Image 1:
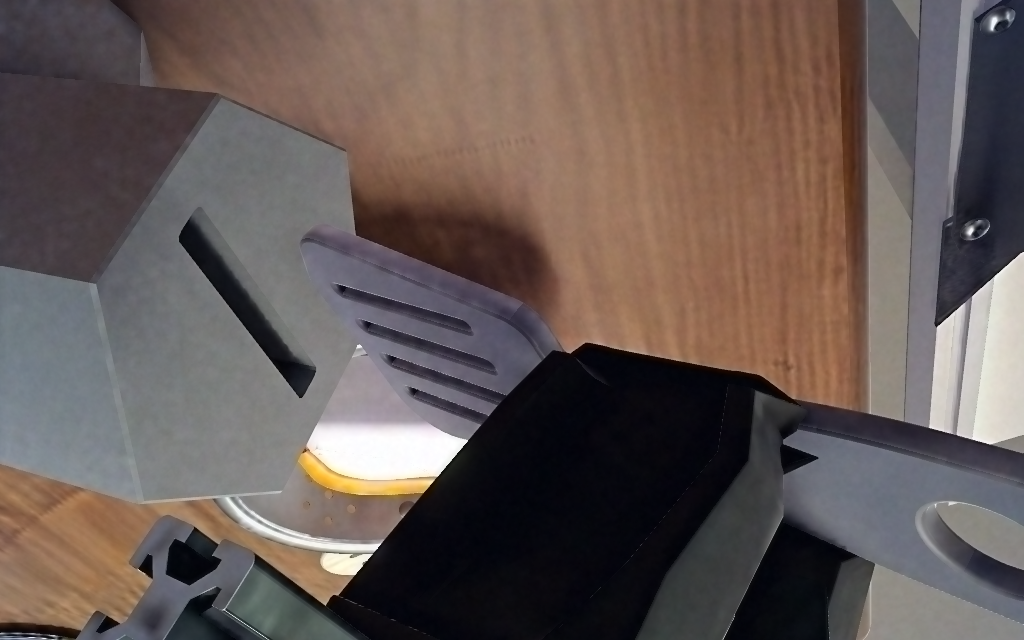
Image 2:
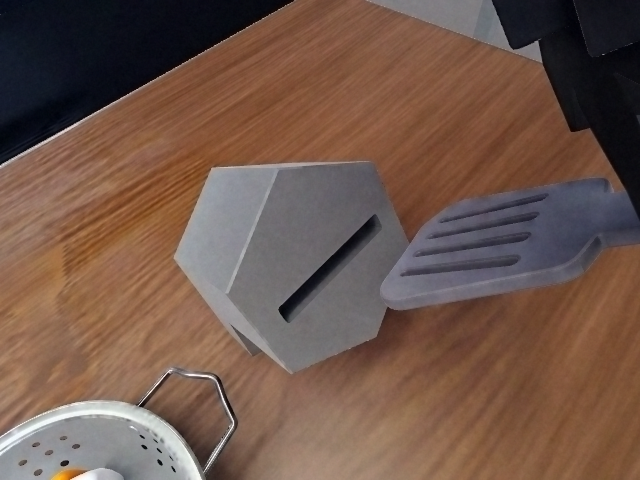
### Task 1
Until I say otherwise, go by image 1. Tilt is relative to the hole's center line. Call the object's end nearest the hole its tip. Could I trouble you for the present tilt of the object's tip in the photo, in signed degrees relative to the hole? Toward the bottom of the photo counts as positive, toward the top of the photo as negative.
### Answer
-5.0°
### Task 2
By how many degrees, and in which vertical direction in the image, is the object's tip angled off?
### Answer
5.0° up
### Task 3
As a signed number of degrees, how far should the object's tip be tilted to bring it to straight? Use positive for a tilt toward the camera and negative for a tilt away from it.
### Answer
+17.1°
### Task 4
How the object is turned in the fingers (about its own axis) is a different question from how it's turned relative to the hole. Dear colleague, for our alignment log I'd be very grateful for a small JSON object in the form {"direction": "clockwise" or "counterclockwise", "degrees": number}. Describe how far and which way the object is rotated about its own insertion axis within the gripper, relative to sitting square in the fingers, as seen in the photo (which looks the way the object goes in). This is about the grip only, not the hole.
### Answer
{"direction": "clockwise", "degrees": 6.1}
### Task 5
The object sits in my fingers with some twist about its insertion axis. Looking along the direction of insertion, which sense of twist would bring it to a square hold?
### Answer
Counterclockwise
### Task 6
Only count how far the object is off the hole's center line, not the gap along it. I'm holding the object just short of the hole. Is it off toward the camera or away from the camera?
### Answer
It's off toward the camera.
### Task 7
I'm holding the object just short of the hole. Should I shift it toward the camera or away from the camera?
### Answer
I should shift it away from the camera.
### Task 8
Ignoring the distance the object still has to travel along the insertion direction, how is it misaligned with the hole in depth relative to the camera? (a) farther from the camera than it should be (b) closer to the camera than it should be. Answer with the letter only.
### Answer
b
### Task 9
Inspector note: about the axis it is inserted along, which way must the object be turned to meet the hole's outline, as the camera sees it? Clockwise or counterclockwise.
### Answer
counterclockwise
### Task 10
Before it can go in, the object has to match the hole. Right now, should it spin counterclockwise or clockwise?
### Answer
counterclockwise
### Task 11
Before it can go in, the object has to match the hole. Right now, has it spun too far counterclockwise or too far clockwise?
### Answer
clockwise
